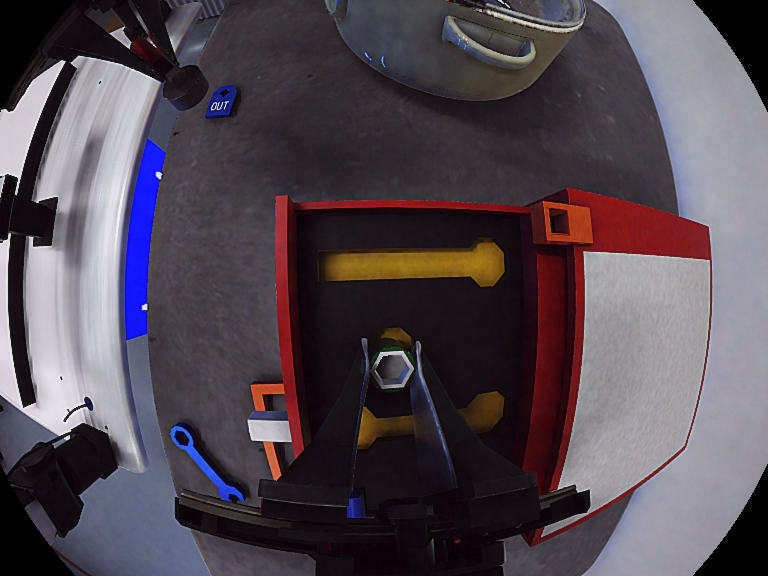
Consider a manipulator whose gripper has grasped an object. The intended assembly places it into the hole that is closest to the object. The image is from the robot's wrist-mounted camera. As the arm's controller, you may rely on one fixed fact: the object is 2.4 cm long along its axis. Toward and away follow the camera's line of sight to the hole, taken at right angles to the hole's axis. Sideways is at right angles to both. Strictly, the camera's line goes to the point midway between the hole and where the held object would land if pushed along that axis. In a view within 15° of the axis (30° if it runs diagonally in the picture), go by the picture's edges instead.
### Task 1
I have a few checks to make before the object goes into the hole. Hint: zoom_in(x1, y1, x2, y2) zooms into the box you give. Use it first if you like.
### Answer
zoom_in(310, 290, 430, 410)
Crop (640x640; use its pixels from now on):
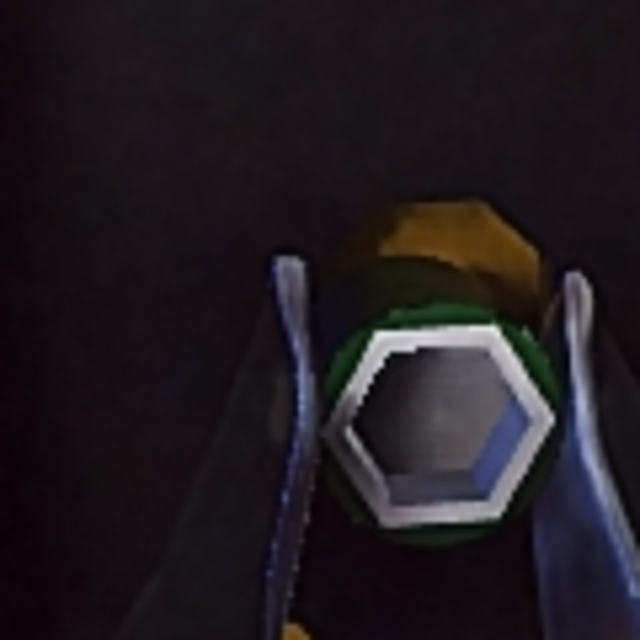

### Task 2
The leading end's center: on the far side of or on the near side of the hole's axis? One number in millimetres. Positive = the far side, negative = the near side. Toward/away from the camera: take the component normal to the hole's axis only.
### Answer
2.0

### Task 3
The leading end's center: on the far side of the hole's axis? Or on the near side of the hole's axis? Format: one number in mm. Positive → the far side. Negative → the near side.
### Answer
2.0
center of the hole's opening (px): x=433, y=320
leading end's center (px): x=403, y=361
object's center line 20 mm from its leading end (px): x=432, y=414
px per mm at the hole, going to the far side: 9.6
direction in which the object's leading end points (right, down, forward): [-0.12, 0.00, 0.99]
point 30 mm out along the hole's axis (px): x=486, y=402
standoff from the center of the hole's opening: 0.7 mm
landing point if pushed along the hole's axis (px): x=402, y=359
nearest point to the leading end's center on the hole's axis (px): x=434, y=322
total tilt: 1 degree
